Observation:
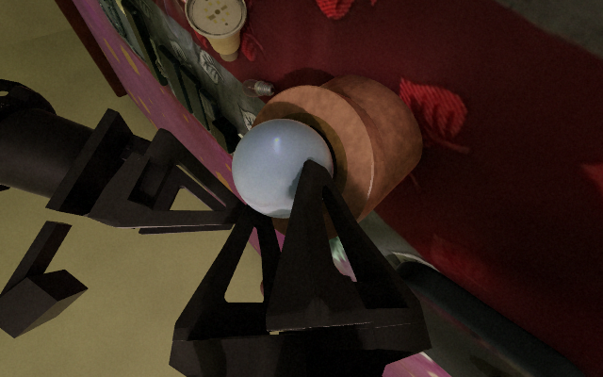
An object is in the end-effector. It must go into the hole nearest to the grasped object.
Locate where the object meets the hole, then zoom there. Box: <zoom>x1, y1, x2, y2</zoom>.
<zoom>230, 60, 410, 240</zoom>
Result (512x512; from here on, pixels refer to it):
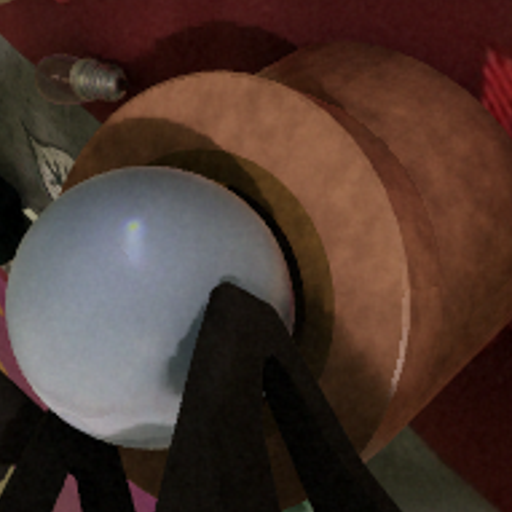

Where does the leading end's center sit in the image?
[185, 304]

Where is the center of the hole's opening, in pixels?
[191, 305]

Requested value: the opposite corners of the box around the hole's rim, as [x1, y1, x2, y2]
[99, 179, 304, 425]

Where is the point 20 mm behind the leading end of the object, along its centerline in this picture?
[127, 312]

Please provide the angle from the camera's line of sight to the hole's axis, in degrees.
36°

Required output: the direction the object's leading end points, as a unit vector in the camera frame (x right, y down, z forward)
[0.58, -0.16, 0.80]

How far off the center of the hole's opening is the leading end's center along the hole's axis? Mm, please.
10.0 mm

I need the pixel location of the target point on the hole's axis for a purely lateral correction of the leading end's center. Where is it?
[166, 307]

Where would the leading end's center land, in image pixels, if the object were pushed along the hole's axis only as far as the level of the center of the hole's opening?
[209, 301]

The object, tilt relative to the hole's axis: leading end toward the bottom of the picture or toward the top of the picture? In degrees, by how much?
Up, 1°

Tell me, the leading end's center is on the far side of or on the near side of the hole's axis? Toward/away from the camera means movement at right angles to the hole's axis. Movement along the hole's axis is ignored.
Near side

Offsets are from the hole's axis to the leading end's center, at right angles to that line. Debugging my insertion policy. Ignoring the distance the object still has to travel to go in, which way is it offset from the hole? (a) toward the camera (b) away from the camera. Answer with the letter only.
a
